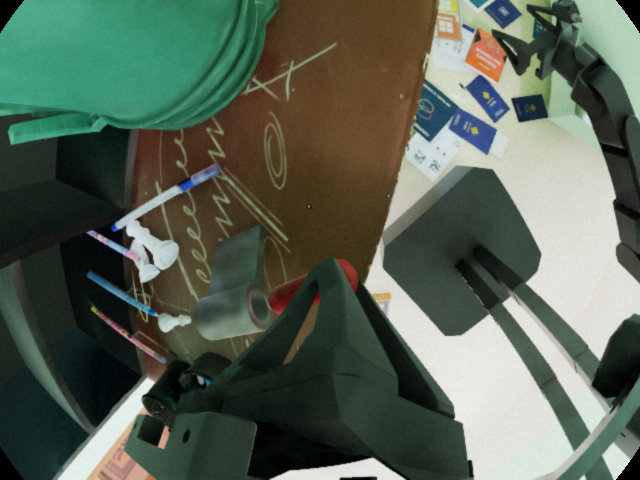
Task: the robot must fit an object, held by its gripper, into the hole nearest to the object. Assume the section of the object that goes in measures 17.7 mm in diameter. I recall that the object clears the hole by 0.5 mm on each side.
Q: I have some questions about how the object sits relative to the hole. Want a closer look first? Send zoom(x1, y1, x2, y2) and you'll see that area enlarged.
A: zoom(220, 270, 320, 370)
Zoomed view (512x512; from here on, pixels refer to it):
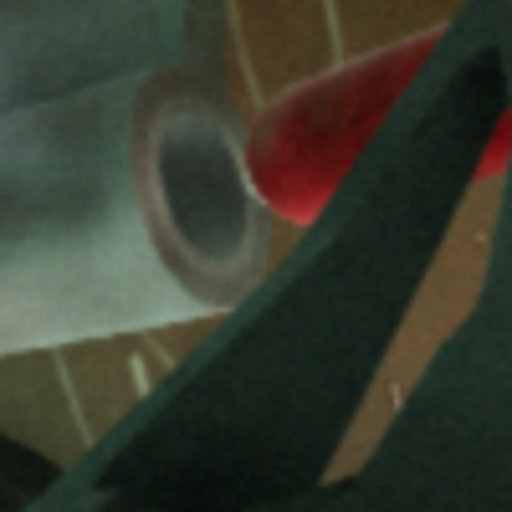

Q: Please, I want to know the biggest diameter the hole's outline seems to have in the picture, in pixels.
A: 153 px

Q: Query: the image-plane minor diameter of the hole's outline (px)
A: 79 px

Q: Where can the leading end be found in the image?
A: [268, 171]

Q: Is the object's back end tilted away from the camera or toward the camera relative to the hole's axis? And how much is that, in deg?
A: Toward, 26°

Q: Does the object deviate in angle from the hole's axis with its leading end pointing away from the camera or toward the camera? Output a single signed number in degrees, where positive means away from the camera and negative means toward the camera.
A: 26

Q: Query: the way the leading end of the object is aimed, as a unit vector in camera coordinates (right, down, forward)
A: [-0.68, 0.37, 0.64]

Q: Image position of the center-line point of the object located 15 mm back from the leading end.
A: [336, 147]

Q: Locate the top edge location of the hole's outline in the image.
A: [184, 112]

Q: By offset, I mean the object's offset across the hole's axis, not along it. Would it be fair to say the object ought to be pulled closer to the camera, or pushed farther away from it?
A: pulled

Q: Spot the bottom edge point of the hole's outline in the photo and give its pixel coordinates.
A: [225, 259]

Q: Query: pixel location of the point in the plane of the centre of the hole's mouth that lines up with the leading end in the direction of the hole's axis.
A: [236, 179]
